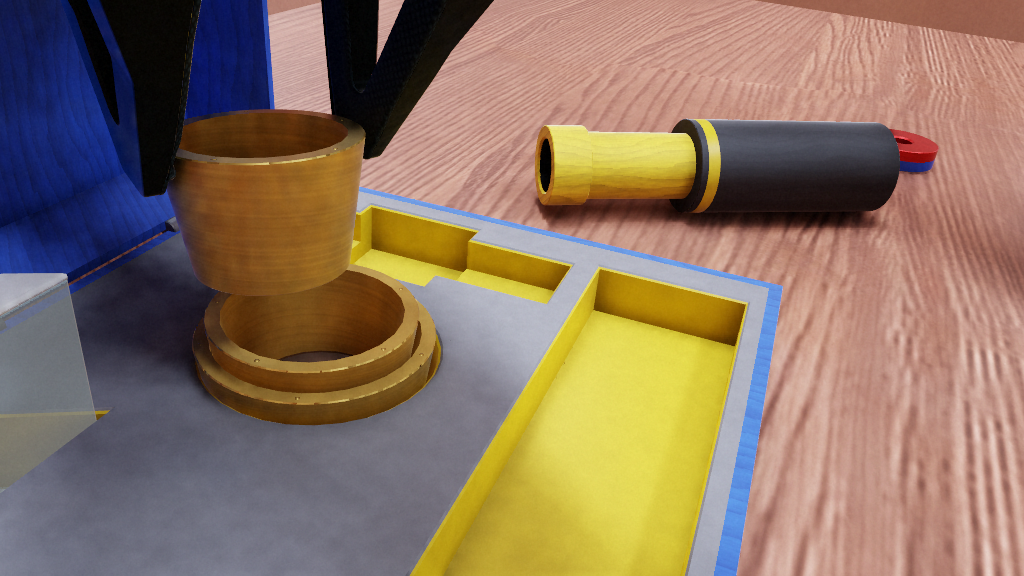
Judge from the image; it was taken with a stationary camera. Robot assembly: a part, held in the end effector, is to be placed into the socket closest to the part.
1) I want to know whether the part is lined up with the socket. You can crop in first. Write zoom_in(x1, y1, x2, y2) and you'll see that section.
zoom_in(60, 30, 480, 450)
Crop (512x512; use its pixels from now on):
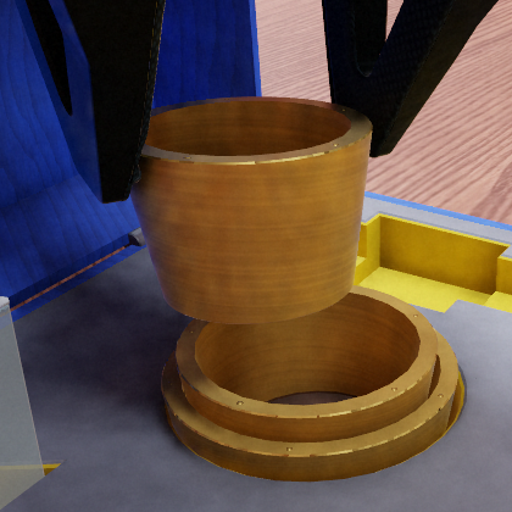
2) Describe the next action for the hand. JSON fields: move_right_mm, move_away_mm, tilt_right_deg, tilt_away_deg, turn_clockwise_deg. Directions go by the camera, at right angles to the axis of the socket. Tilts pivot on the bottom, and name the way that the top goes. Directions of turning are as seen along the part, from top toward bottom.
{"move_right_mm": 8.6, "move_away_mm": 3.7, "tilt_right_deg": 2, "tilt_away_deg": -5, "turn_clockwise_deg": 0}
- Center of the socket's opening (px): (310, 341)
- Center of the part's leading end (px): (260, 285)
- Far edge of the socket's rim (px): (305, 289)
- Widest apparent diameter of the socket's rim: 223 px
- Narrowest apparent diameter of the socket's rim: 114 px
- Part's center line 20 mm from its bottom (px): (250, 182)
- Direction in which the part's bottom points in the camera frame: [-0.04, 0.90, 0.43]
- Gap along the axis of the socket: 15.1 mm
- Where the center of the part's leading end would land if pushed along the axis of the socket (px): (265, 354)
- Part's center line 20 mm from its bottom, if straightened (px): (254, 185)
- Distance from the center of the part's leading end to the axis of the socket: 9.3 mm
